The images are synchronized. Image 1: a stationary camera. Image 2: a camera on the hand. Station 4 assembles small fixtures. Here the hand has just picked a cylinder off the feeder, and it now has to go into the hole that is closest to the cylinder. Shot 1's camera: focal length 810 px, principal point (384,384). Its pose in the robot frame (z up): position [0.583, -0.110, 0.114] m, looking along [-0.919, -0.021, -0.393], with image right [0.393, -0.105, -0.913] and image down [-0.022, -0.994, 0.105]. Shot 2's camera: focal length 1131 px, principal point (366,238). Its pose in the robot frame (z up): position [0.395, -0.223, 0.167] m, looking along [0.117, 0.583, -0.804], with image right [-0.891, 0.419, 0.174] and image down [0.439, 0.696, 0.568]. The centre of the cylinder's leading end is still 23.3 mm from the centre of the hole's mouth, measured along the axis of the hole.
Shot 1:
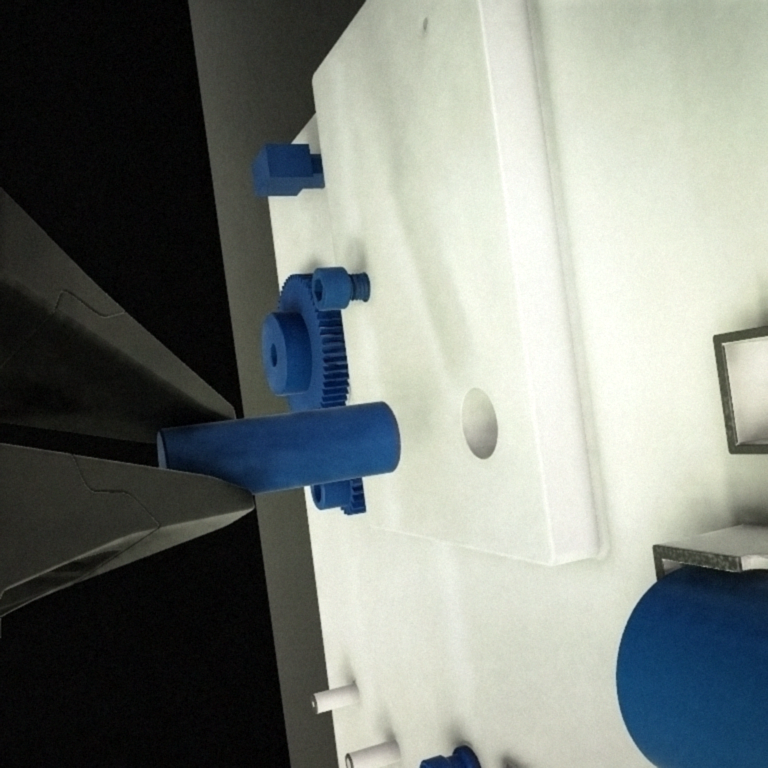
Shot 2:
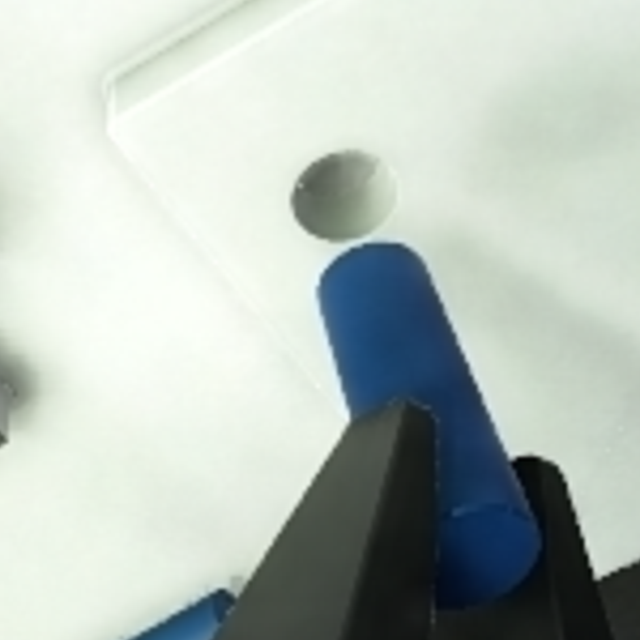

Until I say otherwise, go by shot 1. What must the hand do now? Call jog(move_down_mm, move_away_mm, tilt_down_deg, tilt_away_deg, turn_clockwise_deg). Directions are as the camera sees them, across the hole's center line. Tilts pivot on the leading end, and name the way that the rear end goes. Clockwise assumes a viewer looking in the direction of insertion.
jog(-0.1, -0.1, 0, -2, 0)
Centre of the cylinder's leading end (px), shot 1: (387,436)
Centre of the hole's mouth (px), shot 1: (478,423)
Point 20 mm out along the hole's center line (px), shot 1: (401,434)
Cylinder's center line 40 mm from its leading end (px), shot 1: (208,462)
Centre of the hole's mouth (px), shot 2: (345,198)
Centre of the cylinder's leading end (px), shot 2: (372,287)
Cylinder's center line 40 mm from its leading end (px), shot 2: (446,497)
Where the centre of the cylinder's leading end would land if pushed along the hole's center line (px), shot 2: (346,197)
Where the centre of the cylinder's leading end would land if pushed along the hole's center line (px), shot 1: (477,423)

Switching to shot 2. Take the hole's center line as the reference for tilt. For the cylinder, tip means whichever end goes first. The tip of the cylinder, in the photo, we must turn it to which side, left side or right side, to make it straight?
right
